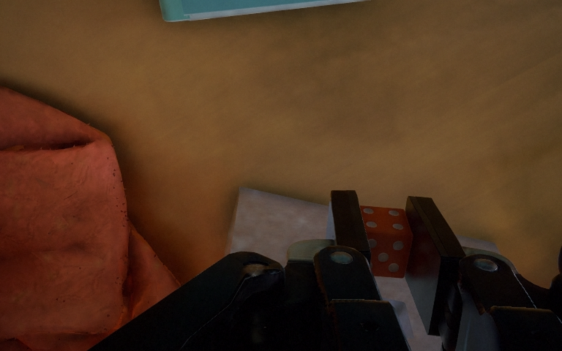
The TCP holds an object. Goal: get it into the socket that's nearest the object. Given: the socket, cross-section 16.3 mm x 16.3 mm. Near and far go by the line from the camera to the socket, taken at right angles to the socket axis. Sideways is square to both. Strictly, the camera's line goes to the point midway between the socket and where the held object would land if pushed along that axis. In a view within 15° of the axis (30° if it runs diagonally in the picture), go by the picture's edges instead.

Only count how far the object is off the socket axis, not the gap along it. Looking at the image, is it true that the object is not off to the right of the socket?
Yes
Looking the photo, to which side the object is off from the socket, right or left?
Left
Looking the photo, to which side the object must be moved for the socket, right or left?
Right
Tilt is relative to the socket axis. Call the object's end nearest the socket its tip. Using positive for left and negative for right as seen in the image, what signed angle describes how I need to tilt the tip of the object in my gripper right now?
9°
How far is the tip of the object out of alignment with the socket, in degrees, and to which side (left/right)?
9 degrees, right
